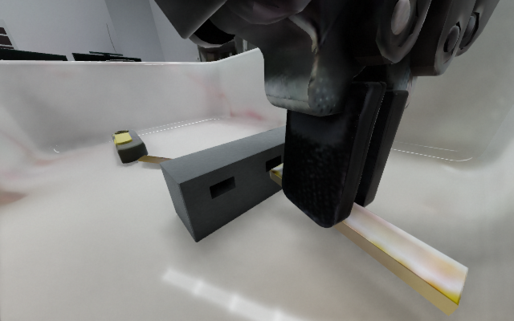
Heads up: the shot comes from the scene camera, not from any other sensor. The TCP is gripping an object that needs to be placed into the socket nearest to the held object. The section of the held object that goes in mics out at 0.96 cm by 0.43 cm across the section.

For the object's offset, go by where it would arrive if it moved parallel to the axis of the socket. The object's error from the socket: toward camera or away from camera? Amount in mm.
Toward camera, 1.5 mm.
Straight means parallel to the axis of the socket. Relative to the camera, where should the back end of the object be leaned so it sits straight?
Away from the camera
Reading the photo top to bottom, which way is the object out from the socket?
Toward the bottom
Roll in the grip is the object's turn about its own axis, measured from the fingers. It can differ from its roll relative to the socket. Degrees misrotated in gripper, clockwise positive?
-10.8°
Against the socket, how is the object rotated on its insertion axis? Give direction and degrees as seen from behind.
Anticlockwise 7.6°
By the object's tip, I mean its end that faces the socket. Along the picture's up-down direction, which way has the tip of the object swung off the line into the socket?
Upward
